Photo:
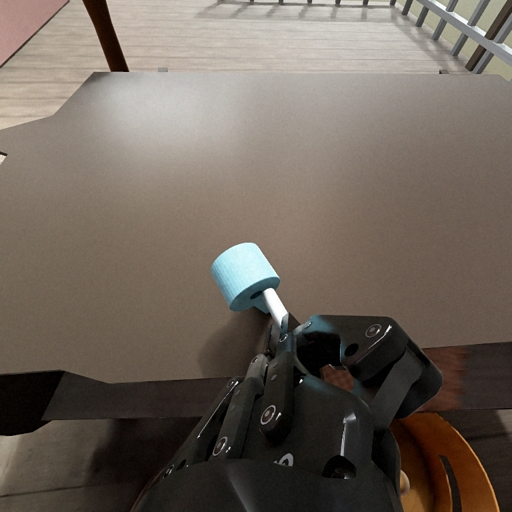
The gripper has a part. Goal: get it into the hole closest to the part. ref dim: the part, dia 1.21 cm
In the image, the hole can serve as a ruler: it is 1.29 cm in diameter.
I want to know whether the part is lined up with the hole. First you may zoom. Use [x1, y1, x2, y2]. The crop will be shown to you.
[210, 240, 310, 340]
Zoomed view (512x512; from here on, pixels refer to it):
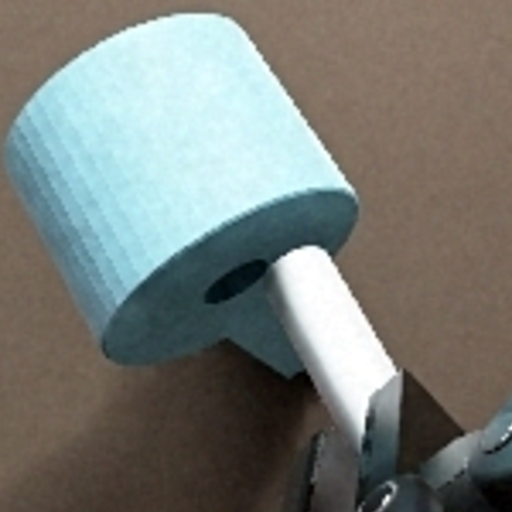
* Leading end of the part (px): (294, 269)
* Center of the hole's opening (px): (236, 282)
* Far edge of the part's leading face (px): (303, 285)
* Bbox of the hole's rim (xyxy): [203, 259, 267, 304]
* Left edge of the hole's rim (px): (204, 302)
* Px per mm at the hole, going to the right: 5.8
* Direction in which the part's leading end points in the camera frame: [-0.40, -0.68, 0.62]
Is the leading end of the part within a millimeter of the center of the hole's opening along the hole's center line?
No
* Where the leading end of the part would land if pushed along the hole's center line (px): (274, 239)
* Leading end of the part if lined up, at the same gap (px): (254, 312)
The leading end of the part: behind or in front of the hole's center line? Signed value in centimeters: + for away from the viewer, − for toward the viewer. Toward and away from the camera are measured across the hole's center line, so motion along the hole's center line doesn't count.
-0.8
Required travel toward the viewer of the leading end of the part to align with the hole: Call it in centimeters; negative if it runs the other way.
-0.8
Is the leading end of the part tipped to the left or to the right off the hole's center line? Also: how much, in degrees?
Right, 3°
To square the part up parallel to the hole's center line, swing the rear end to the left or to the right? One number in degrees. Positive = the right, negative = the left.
3
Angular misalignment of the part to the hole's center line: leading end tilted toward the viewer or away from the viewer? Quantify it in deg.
Away, 11°
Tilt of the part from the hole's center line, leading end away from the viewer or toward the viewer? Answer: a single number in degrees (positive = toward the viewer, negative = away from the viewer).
-11
